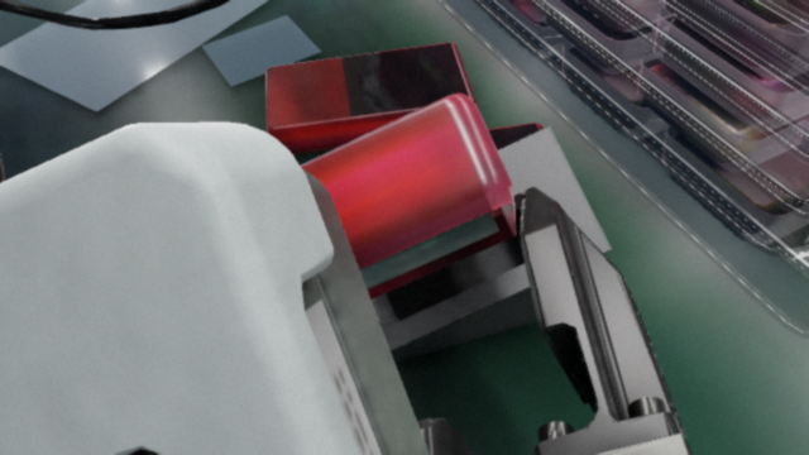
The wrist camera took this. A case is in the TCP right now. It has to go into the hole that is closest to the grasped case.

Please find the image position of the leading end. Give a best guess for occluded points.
(421, 244)

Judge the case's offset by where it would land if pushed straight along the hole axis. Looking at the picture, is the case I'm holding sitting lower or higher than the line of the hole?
higher

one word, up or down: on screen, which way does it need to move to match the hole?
down

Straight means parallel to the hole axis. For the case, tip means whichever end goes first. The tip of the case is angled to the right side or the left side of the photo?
It is angled to the right side.

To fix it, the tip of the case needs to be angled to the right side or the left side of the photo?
It needs to be angled to the left side.

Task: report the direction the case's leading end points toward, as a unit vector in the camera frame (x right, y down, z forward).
[0.17, 0.06, 0.98]

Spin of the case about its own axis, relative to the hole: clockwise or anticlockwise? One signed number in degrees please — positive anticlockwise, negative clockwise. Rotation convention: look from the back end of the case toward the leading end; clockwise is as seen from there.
-1

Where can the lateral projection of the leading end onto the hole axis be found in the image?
(452, 259)

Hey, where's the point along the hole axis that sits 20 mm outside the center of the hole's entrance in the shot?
(449, 256)

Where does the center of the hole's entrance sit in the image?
(453, 260)

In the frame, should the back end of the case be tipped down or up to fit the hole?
up

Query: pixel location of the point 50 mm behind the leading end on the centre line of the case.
(393, 237)
